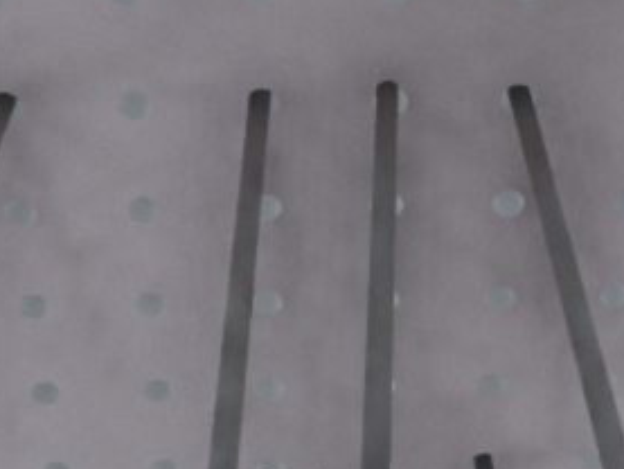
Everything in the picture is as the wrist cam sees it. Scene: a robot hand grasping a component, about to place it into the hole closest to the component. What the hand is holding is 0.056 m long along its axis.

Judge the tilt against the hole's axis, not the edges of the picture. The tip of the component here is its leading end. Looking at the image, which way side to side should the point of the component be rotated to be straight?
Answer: Left

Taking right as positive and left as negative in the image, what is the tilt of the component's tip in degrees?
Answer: 3°

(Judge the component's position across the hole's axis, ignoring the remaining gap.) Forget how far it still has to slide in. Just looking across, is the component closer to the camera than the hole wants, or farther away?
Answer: closer
